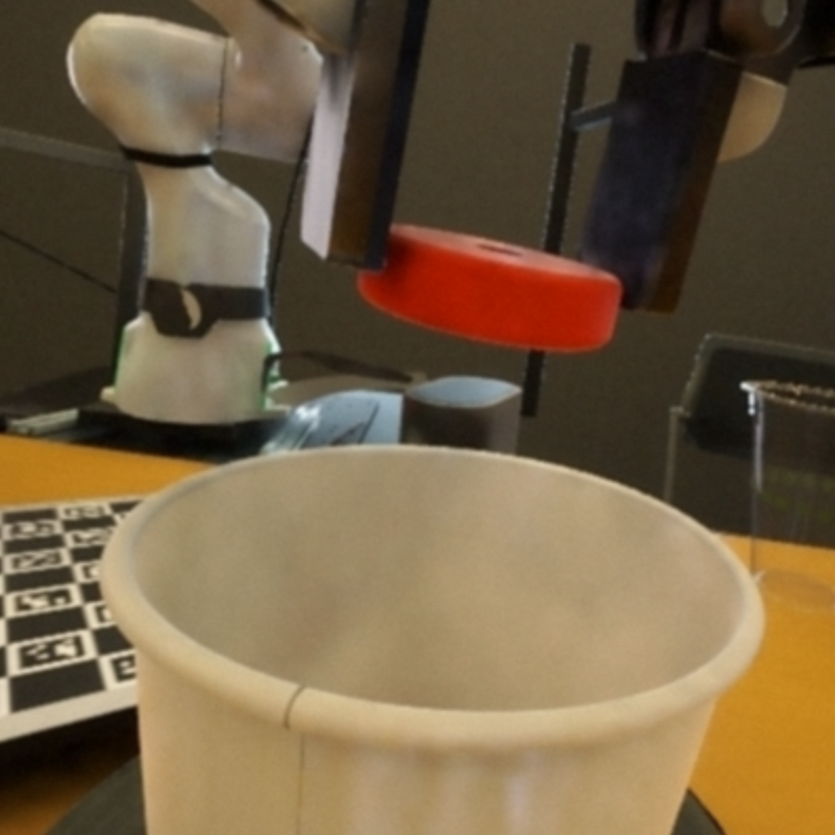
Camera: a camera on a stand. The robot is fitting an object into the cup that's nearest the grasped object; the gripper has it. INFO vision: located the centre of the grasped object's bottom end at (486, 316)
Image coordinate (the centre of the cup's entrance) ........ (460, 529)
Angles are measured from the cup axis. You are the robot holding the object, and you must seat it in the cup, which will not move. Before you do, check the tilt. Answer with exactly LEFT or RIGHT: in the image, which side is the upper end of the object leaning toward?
RIGHT
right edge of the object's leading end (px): (606, 341)
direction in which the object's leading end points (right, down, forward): [-0.22, 0.95, 0.21]

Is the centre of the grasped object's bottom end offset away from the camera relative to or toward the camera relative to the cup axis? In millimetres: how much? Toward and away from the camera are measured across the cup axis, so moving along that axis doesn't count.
0 mm
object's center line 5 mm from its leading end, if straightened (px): (490, 282)

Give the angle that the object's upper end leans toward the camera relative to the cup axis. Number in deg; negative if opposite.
+6
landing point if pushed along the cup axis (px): (456, 528)
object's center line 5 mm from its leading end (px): (492, 283)
